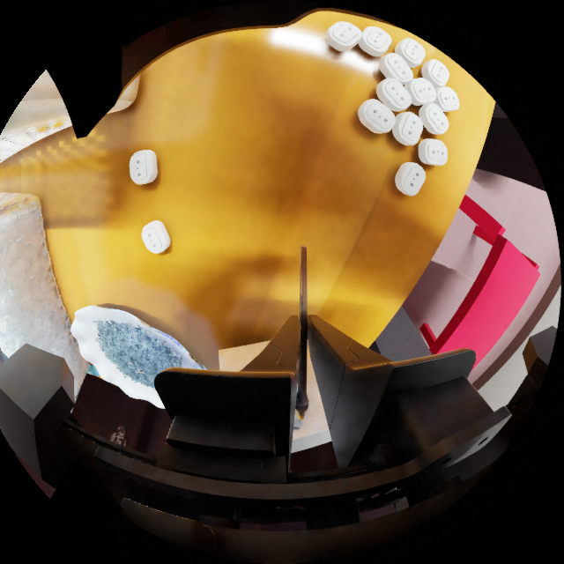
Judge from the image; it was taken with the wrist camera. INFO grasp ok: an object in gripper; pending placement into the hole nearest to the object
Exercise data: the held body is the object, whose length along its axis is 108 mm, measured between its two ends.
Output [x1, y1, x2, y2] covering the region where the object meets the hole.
[250, 380, 350, 480]
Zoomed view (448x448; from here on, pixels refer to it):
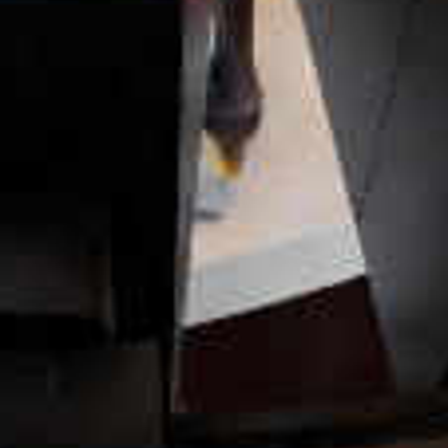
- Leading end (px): (228, 168)
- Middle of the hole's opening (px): (203, 194)
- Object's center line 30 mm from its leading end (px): (234, 17)
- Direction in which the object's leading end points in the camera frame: [0.02, 0.98, 0.21]
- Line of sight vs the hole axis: 20°
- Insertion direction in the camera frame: [0.05, 0.84, 0.54]
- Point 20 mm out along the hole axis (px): (203, 143)
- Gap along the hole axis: 0.29 cm
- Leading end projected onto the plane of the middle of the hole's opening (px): (228, 175)
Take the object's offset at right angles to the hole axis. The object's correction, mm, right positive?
-3.5 mm
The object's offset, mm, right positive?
3.5 mm
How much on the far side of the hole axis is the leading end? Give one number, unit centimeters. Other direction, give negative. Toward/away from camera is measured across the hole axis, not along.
0.32
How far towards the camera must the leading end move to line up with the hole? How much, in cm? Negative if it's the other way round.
0.32
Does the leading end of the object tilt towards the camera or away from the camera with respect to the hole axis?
Towards
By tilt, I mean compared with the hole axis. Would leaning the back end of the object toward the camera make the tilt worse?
No
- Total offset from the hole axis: 0.47 cm
